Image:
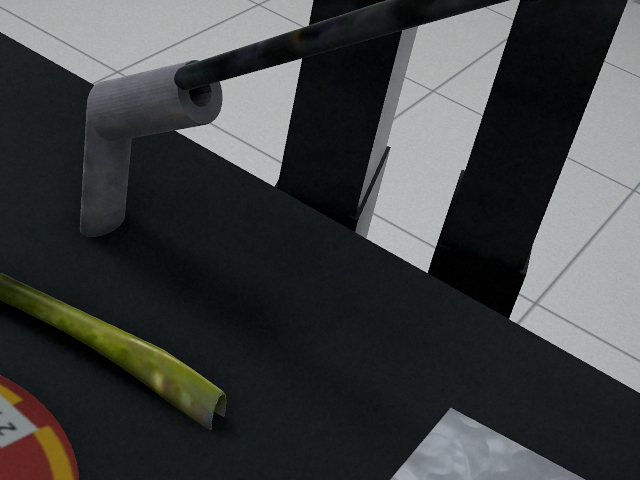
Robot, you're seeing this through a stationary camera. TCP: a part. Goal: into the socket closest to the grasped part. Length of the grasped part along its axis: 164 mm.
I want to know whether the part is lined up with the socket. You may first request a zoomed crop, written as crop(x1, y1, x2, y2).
crop(130, 0, 300, 170)
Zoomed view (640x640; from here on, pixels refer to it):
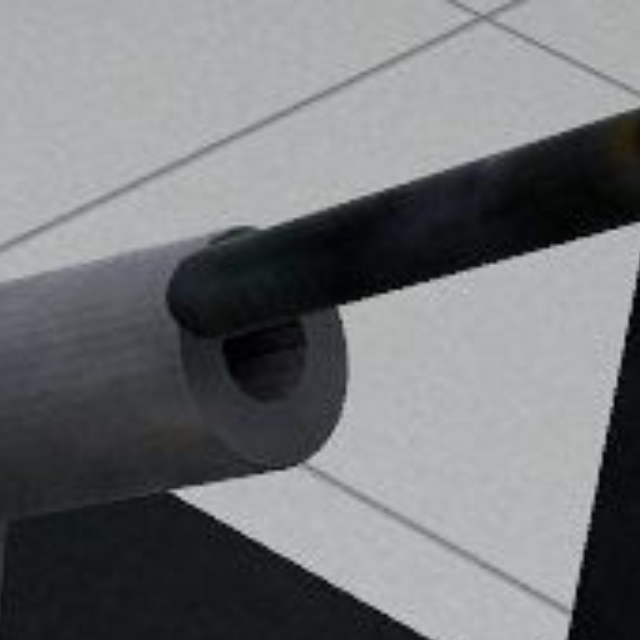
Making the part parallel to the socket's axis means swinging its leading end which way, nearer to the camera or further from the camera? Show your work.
If it were straight, the part would be seen about 46° from end-on
It's seen about 40° from end-on
Its back end leans 46 - 40 = 6° nearer to the camera, so its leading end points further from the camera
Answer: Nearer
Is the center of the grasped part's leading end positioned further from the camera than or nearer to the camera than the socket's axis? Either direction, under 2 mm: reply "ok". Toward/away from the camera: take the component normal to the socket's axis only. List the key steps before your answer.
Leading end at (196, 298), socket at (265, 347)
Gap along the axis ≈ 1.9 mm
Pushed straight in, it lands at (178, 303)
Its miss has a component of 75.4 px nearer to the camera
Scale that way ≈ 9.4 px/mm
Offset = 75.4 / 9.4 = 8.0 mm
Answer: Nearer
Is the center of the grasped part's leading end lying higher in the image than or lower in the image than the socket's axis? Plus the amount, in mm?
4.5 mm higher
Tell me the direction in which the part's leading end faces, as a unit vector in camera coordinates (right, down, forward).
[-0.71, 0.08, 0.70]
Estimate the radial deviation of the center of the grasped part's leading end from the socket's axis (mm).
9.2
